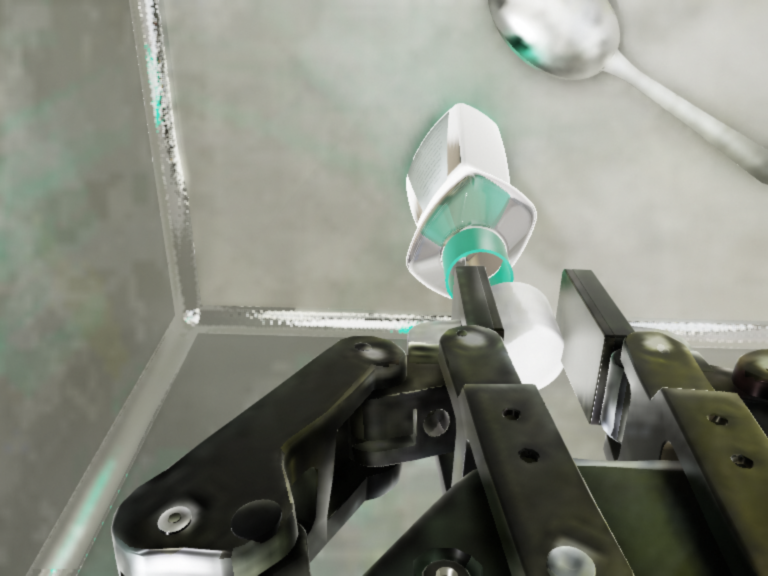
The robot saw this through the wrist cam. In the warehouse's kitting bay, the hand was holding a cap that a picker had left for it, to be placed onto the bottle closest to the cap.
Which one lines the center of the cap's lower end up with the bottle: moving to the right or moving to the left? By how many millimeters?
Left, 4.9 mm
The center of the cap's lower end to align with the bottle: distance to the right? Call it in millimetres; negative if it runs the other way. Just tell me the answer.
-4.9
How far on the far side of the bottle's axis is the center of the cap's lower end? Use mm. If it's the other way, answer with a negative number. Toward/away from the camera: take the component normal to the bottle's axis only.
1.7
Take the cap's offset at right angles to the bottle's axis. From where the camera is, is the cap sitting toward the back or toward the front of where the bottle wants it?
back
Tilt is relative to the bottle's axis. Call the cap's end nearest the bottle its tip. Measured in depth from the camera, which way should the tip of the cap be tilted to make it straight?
Away from the camera
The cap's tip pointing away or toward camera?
toward
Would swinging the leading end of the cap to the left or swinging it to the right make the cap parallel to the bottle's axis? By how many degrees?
Right, 1°
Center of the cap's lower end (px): (507, 318)
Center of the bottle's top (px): (479, 280)
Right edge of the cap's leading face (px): (550, 307)
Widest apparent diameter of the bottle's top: 69 px
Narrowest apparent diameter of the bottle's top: 60 px
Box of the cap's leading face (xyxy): [463, 281, 550, 352]
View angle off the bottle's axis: 29°
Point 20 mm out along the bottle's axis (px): (487, 314)
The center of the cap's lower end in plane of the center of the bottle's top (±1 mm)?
No
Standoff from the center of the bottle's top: 21.2 mm
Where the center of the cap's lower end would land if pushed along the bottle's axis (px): (496, 281)
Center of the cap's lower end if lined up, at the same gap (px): (487, 317)
